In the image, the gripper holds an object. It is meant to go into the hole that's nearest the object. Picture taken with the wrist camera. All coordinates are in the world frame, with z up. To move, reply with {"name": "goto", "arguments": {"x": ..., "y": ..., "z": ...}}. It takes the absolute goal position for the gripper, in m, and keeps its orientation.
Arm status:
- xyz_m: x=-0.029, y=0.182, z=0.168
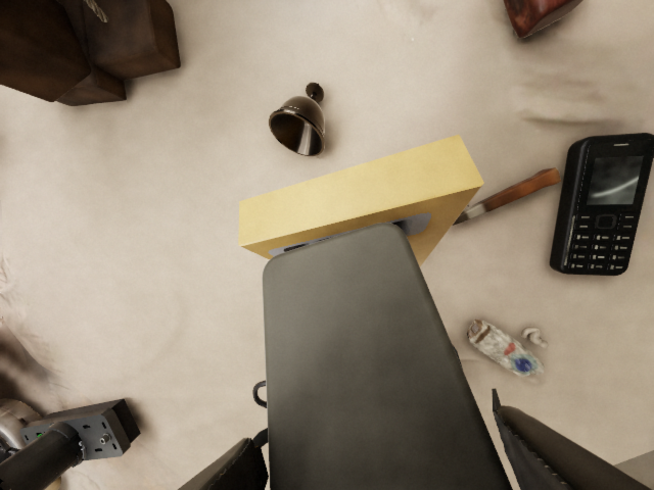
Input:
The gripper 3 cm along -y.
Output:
{"name": "goto", "arguments": {"x": -0.029, "y": 0.152, "z": 0.168}}
